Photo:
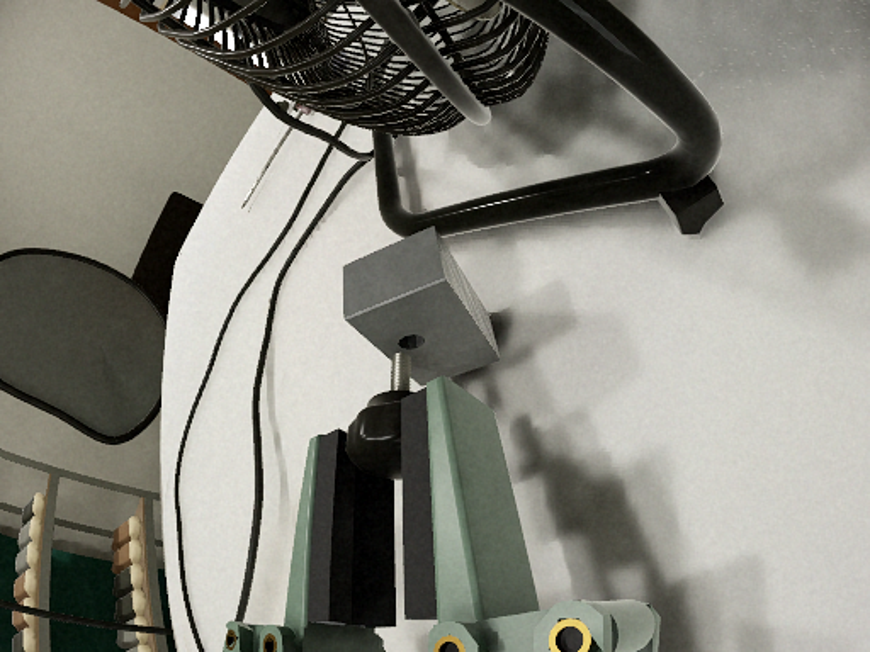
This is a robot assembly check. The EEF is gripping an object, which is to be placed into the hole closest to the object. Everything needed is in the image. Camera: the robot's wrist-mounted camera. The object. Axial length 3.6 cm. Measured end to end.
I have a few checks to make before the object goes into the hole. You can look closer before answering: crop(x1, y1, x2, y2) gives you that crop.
crop(310, 310, 480, 480)
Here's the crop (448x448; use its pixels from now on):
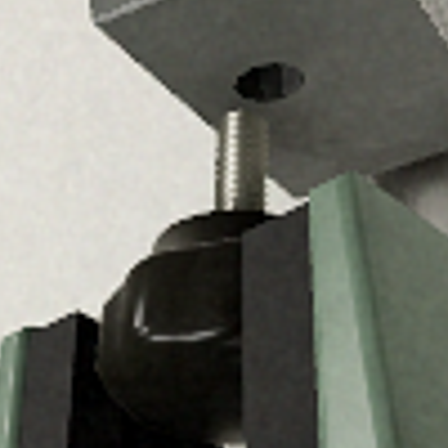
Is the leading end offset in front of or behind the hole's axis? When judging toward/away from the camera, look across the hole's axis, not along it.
Behind
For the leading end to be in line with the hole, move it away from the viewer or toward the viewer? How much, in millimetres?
Toward, 5.8 mm
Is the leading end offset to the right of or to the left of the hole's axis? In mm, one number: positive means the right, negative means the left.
-3.6
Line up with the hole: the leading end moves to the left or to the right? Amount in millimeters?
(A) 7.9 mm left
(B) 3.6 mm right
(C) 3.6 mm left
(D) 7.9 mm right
B
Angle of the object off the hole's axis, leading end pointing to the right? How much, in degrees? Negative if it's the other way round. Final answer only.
6.4
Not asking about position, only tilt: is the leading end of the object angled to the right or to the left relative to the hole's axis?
Right
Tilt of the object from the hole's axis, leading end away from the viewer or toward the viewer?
Away
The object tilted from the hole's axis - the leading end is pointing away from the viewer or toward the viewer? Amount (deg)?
Away, 8.4 degrees
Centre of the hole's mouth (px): (269, 82)
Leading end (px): (242, 126)
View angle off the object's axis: 51.4 degrees
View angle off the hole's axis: 57.4 degrees
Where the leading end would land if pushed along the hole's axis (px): (240, 114)
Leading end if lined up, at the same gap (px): (271, 95)
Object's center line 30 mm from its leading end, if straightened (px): (274, 382)
